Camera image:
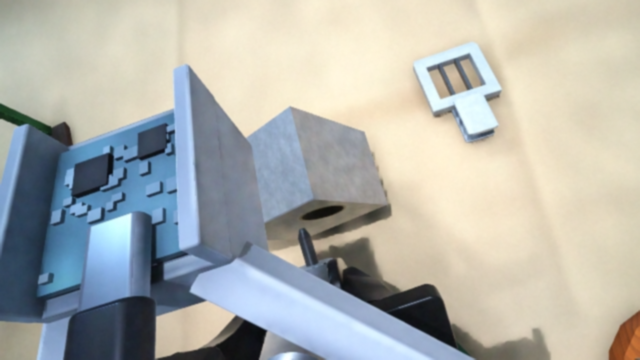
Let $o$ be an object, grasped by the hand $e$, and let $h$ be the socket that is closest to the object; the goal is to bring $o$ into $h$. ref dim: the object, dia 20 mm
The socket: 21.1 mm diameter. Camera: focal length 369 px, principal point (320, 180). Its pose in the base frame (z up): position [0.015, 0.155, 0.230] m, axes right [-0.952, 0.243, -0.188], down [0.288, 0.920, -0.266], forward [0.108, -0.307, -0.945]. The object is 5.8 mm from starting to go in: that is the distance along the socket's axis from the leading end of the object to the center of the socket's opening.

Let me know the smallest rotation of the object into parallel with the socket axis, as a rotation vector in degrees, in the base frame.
[13, 0, -1]
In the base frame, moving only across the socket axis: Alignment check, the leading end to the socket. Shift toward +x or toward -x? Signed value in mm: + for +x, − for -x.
-10.7
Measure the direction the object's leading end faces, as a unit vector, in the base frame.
[0.02, -0.98, 0.22]
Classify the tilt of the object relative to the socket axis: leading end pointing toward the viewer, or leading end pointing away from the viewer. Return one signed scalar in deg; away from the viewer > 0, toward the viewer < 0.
-12.3
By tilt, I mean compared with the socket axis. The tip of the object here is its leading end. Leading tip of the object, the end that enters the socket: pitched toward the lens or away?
Toward the lens
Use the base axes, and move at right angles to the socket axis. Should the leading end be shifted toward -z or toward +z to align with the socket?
-z
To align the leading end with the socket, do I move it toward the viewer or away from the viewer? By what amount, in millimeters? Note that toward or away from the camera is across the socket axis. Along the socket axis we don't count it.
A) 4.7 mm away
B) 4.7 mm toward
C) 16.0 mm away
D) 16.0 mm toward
A
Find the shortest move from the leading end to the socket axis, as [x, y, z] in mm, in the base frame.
[-10.7, 0.0, -6.5]
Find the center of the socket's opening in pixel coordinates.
(322, 213)
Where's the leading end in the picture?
(301, 228)
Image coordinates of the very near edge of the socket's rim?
(322, 207)
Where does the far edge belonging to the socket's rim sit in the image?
(323, 217)
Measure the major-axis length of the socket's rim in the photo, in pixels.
43 px
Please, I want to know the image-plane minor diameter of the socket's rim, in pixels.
10 px
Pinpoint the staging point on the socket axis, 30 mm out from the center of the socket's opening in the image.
(338, 274)
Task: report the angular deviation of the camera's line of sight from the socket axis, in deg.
77.2°
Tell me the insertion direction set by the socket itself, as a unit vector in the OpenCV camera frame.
[-0.24, -0.92, 0.31]
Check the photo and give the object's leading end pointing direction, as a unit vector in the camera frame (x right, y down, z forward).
[-0.30, -0.95, 0.10]
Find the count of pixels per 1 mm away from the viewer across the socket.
0.5
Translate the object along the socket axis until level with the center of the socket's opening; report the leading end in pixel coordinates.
(298, 216)
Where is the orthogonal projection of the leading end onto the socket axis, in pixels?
(325, 224)
